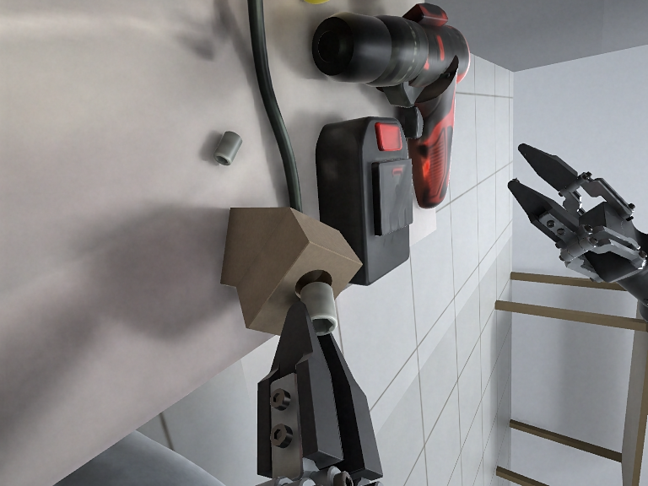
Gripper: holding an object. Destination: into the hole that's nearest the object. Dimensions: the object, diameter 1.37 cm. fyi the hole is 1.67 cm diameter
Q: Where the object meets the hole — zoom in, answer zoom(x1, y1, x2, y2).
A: zoom(260, 260, 360, 360)
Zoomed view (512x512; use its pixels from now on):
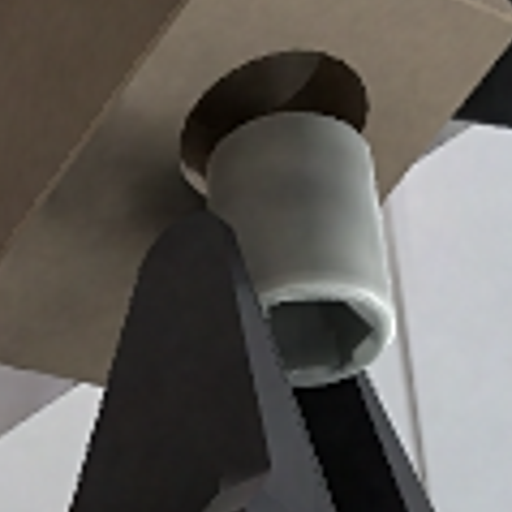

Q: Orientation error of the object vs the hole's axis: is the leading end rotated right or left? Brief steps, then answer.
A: Leading end at (289, 161)
10 mm back along its center line: (298, 258)
If it were straight, that would be at (330, 243)
The difference has a component of 34.8 px left
At about 12.64 px/mm, that's 34.8 / 12.64 = 2.8 mm
Its rear end leans asin(2.8 / 10) = 16° that way, so its leading end points right
Answer: right

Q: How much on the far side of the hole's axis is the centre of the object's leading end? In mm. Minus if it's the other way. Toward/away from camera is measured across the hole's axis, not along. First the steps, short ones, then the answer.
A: Leading end at (289, 161), hole at (275, 129)
Gap along the axis ≈ 2.3 mm
Pushed straight in, it lands at (280, 143)
Its miss has a component of 14.4 px to the far side
Scale that way ≈ 8.37 px/mm
Offset = 14.4 / 8.37 = 1.7 mm
Answer: 1.7
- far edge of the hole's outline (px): (305, 191)
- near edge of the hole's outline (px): (242, 64)
